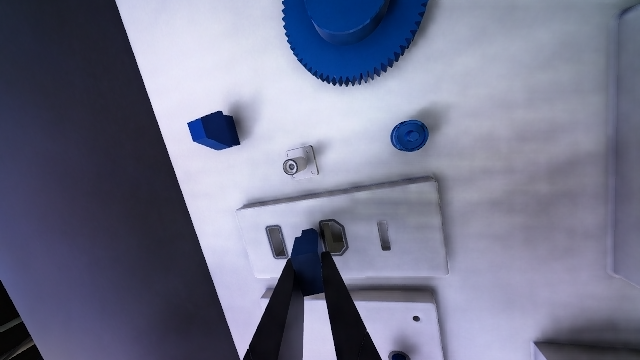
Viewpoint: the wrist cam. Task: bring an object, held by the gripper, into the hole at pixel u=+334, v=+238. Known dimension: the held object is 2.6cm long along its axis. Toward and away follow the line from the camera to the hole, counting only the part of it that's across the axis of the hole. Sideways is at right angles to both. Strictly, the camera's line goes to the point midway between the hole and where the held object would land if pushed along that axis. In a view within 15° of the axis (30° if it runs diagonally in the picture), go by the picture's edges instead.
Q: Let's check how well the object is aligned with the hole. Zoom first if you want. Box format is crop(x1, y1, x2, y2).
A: crop(250, 200, 350, 300)
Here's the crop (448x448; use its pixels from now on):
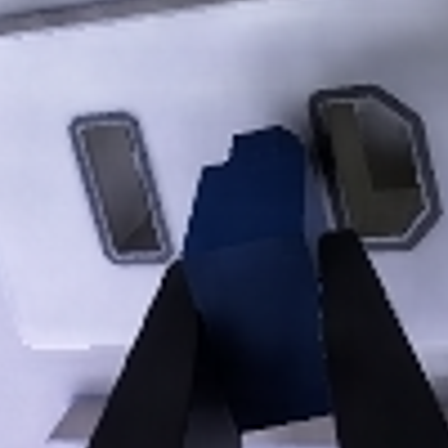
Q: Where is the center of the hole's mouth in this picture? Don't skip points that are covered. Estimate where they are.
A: [376, 170]
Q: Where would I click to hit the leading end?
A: [280, 185]
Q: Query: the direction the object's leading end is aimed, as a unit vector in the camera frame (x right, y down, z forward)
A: [0.00, -0.24, 0.97]
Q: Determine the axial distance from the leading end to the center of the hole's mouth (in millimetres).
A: 3 mm
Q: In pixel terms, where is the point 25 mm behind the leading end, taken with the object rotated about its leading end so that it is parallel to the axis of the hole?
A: [204, 315]
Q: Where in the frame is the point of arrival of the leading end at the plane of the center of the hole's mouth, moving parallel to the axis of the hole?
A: [287, 174]
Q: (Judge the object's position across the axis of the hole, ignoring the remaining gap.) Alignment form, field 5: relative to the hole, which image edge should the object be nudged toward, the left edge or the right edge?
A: Right edge
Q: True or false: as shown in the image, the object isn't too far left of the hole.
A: False
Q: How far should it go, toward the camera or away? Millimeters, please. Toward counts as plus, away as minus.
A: +7 mm
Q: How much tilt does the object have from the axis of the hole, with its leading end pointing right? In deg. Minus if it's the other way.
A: -15
